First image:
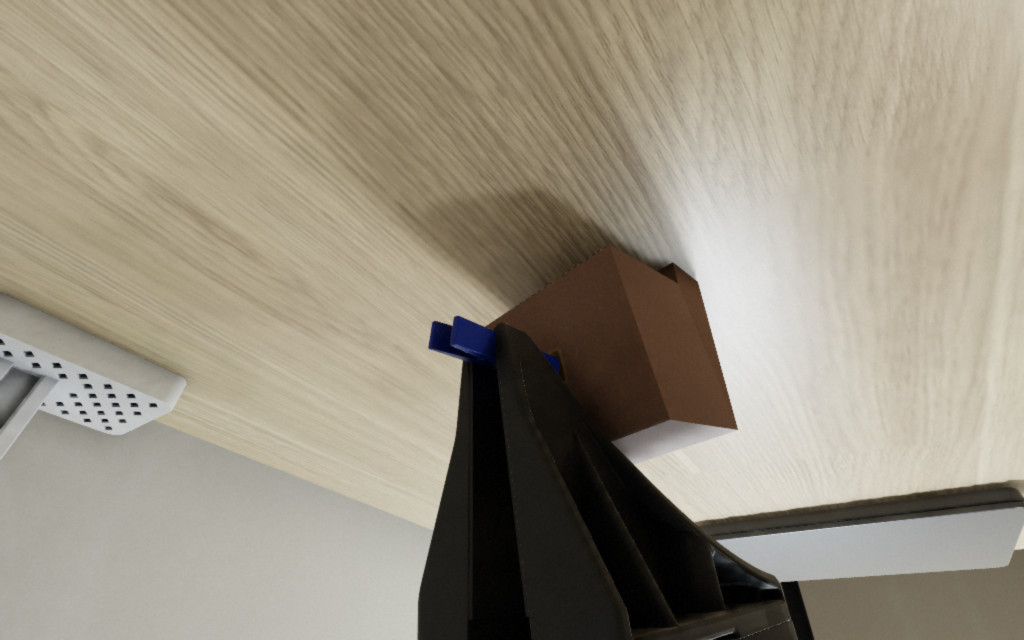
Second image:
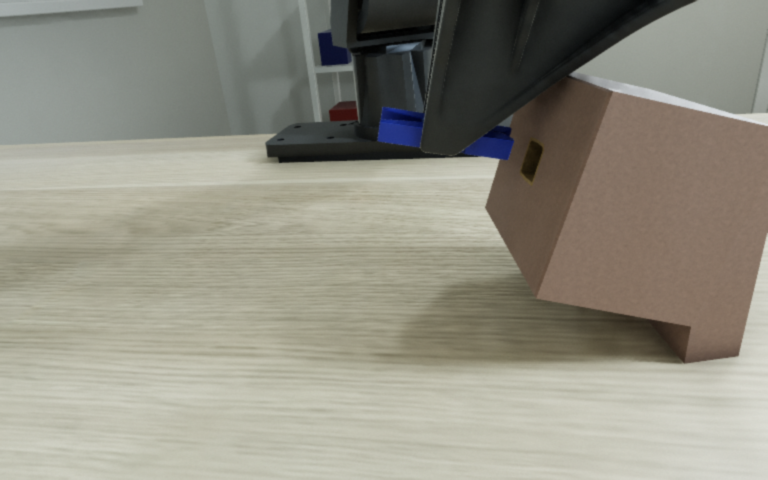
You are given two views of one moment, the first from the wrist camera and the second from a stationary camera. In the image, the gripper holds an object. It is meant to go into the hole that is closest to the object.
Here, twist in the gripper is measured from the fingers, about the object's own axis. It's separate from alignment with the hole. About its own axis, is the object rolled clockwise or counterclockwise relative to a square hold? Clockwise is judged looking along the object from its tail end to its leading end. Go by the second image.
clockwise
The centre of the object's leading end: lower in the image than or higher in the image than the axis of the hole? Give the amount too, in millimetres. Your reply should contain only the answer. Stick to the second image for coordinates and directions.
higher, 4 mm
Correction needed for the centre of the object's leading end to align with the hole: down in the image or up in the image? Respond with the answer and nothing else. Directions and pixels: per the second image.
down
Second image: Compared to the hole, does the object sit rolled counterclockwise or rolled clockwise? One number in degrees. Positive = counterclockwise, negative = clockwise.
-18
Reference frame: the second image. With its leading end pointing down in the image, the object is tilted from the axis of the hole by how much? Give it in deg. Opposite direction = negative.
-3
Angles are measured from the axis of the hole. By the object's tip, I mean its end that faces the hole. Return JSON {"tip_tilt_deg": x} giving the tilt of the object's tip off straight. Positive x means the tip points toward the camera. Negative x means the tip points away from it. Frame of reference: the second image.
{"tip_tilt_deg": 5}
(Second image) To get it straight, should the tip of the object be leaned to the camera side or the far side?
Lean it 5° to the far side.
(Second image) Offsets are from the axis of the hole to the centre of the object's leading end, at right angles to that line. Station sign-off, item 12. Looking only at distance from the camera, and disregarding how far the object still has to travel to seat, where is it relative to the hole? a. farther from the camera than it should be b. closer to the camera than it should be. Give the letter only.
a
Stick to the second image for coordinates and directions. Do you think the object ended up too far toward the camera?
No
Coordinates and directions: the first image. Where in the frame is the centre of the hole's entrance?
(546, 373)
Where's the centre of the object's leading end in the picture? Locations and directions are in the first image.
(548, 371)
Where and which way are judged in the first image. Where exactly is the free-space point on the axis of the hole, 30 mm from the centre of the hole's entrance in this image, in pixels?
(481, 360)
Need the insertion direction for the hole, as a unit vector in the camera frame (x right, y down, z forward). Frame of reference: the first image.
[0.70, 0.21, 0.68]
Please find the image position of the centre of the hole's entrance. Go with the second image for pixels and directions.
(531, 160)
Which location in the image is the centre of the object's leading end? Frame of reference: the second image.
(510, 143)
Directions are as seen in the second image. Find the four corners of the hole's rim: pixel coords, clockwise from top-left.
(531, 138), (543, 147), (531, 183), (520, 171)
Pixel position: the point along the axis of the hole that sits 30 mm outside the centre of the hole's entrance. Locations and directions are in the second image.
(444, 142)
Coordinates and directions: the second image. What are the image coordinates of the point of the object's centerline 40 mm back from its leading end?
(393, 125)
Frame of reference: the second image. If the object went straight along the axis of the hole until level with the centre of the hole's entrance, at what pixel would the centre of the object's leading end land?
(529, 148)
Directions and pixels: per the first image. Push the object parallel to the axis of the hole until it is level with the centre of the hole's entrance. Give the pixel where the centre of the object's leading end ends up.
(561, 374)
